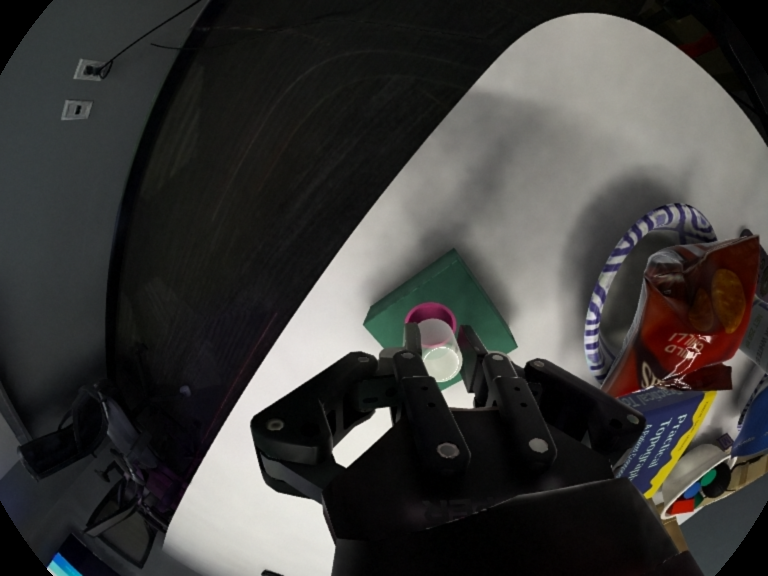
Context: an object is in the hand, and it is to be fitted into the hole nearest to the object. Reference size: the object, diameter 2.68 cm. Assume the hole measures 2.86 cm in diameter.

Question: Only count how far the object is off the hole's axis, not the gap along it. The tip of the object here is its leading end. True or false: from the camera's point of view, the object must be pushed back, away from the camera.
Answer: False
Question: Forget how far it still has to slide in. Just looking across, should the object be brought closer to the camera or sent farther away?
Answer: closer
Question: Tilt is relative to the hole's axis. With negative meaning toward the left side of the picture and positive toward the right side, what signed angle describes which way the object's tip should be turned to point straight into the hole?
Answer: +8°
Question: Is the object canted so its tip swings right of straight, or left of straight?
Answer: Left
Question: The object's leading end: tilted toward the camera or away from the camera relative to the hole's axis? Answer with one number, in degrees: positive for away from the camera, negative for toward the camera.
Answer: 11
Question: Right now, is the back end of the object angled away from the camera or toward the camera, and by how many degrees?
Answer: Toward the camera, 11 degrees
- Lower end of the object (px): (432, 339)
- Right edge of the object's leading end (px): (453, 338)
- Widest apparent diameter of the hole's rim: 45 px
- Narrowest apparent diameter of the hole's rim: 40 px
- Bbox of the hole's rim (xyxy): [407, 305, 453, 345]
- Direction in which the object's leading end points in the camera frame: [0.02, -0.18, 0.98]
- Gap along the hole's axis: 10 mm
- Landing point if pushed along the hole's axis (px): (432, 331)
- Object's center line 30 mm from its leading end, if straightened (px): (431, 368)
